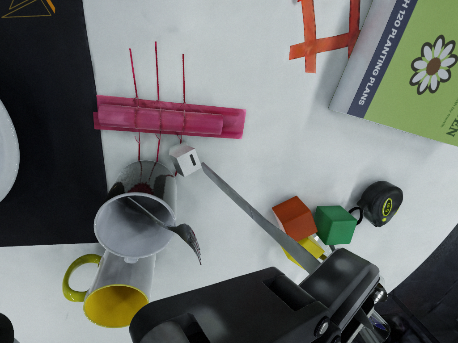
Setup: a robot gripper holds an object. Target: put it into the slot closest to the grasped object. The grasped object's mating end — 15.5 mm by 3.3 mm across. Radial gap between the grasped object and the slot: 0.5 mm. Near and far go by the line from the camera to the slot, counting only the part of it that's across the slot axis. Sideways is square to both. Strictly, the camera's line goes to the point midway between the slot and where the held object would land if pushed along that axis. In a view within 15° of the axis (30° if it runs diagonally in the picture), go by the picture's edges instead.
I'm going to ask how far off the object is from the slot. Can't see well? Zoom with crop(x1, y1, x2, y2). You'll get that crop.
crop(160, 110, 260, 210)
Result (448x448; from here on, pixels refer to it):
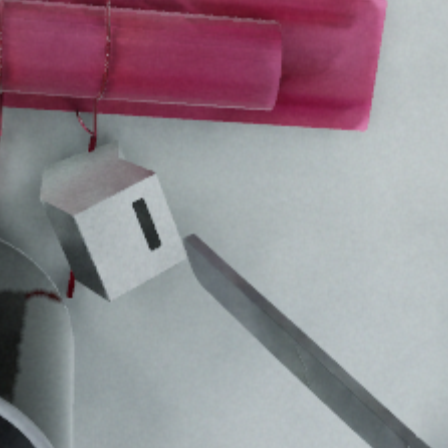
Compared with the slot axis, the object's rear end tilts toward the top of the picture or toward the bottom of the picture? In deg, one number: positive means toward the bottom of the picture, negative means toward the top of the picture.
+7
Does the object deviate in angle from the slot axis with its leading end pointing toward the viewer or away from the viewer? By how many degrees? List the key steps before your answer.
If it were straight, the object would be seen about 33° from end-on
It's seen about 28° from end-on
Its rear end leans 33 - 28 = 5° toward the viewer, so its leading end points away from the viewer
So: Away, 5 degrees
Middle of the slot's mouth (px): x=147, y=224
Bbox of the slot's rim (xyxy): [131, 196, 162, 252]
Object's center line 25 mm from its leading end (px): x=228, y=288
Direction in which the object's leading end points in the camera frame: [-0.44, -0.34, 0.83]
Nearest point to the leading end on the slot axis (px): x=199, y=250
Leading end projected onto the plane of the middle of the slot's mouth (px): x=141, y=229
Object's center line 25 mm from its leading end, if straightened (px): x=241, y=279
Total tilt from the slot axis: 9 degrees
